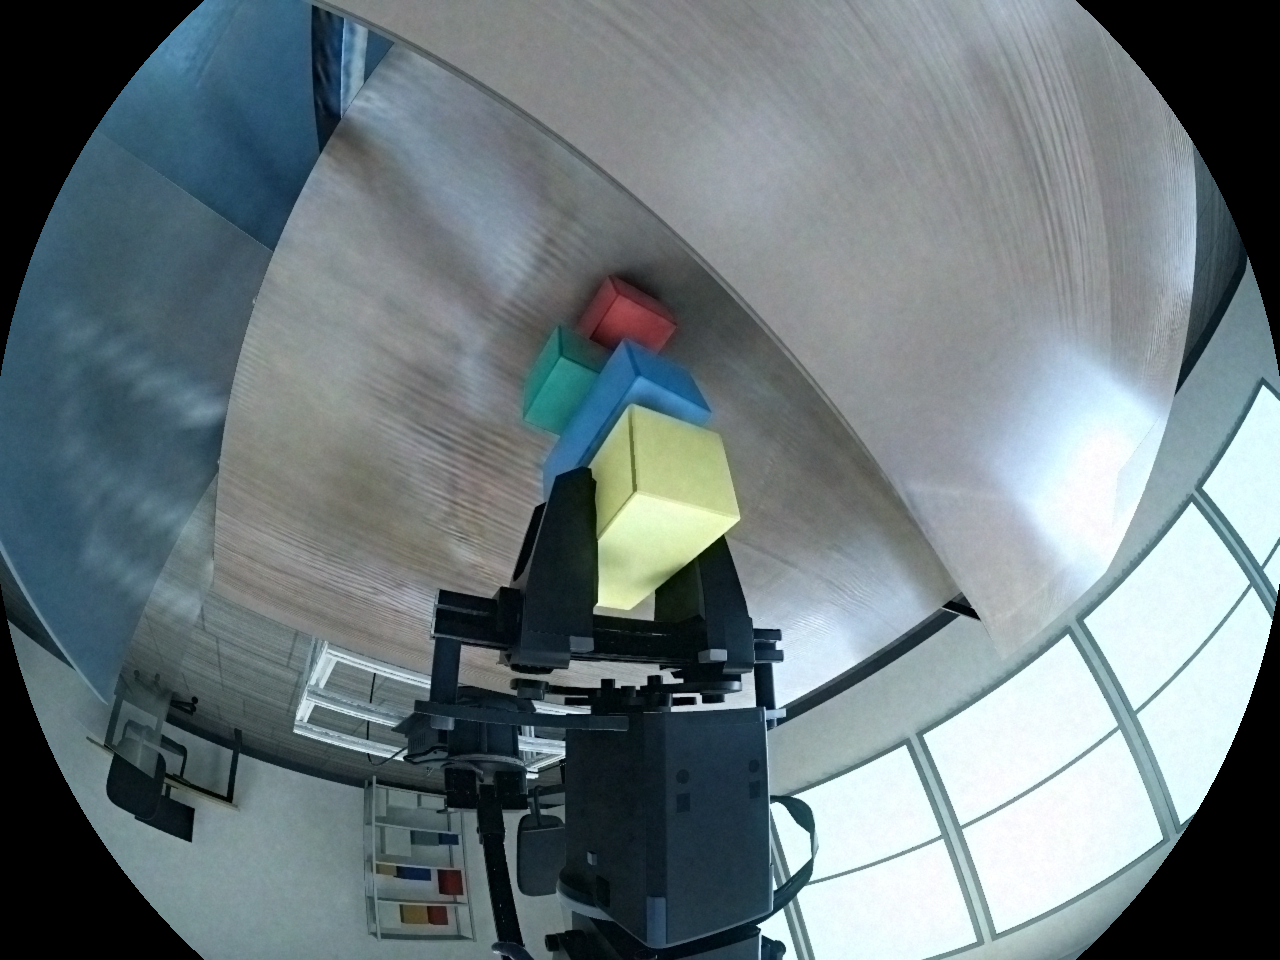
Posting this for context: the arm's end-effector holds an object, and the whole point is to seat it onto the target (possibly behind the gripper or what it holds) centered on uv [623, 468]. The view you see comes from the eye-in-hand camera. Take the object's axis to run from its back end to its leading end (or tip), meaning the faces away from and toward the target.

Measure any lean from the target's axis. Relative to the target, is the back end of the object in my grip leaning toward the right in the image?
No

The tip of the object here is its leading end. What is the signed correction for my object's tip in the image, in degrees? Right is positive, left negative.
-8.6°

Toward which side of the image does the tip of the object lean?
Right

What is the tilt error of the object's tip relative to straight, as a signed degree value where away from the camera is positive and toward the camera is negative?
-8.9°

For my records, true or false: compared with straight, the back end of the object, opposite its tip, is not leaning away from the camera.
False

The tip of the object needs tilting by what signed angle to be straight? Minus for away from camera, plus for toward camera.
-8.9°

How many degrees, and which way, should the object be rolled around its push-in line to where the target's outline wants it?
7.4° clockwise.

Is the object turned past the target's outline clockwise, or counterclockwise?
counterclockwise
